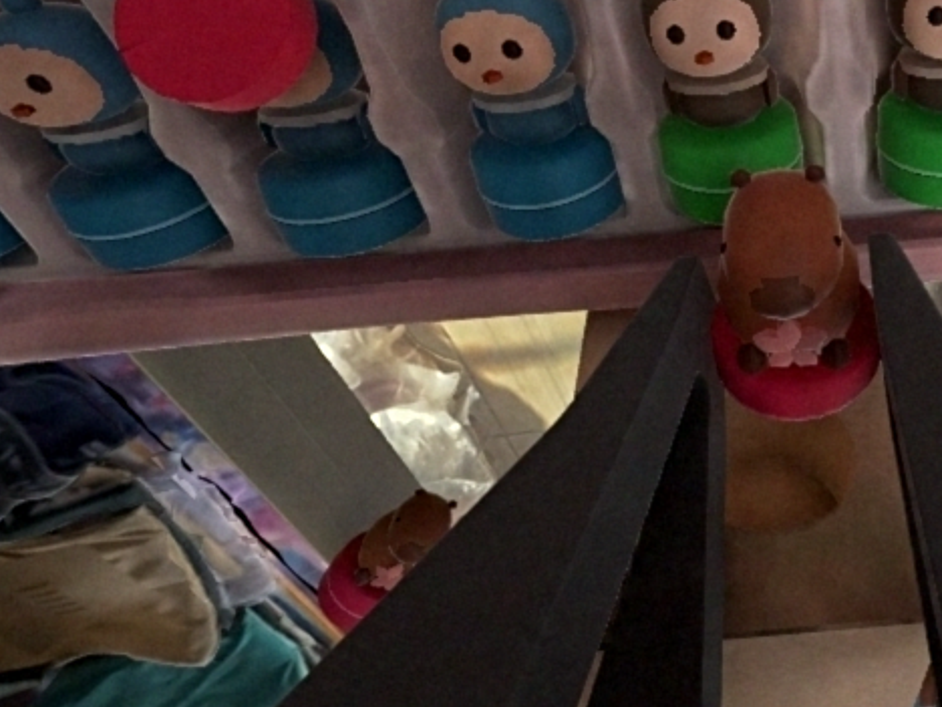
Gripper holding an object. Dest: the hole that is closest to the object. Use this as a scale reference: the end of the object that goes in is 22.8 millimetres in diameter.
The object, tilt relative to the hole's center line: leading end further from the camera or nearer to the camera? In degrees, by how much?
further, 11.0°
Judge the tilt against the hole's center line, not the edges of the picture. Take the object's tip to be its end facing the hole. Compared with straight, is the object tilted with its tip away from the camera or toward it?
It's tilted with its tip away from the camera.
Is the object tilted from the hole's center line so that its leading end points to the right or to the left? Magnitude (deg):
right, 7.9°
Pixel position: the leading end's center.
(798, 346)
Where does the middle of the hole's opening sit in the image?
(770, 454)
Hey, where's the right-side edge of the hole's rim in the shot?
(856, 461)
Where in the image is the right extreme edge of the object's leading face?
(882, 347)
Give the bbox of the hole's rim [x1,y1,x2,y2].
[682, 388, 856, 532]
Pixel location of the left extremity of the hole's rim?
(682, 446)
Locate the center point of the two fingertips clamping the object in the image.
(790, 275)
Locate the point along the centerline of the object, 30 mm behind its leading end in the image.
(777, 187)
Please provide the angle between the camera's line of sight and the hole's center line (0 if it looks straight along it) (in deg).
37.6°
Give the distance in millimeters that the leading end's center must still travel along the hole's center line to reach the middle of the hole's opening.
23.0 mm
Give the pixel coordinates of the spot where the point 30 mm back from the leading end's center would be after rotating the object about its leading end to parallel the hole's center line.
(818, 156)
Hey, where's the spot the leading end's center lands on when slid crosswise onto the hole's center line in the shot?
(779, 346)
